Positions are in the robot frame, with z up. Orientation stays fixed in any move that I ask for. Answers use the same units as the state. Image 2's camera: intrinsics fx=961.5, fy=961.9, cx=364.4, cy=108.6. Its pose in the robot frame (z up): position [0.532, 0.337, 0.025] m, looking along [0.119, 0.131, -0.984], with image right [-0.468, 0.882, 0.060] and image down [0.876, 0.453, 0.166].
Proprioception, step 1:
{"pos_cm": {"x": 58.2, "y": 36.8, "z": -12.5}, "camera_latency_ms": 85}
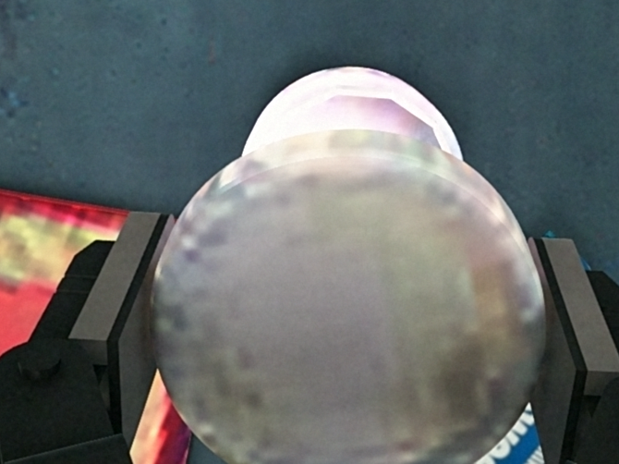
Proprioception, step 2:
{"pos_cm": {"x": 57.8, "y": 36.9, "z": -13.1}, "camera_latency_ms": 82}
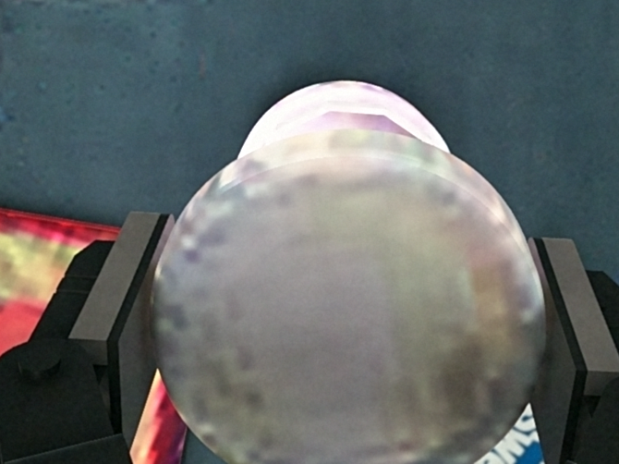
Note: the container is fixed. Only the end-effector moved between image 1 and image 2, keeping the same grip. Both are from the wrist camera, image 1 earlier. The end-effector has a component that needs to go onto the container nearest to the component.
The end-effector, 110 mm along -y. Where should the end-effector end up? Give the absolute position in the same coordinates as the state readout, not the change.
{"x": 57.8, "y": 25.9, "z": -13.1}
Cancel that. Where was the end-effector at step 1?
{"x": 58.2, "y": 36.8, "z": -12.5}
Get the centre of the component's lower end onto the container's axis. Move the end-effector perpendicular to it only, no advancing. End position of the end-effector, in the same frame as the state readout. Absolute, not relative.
{"x": 58.4, "y": 37.6, "z": -13.1}
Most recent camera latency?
82 ms
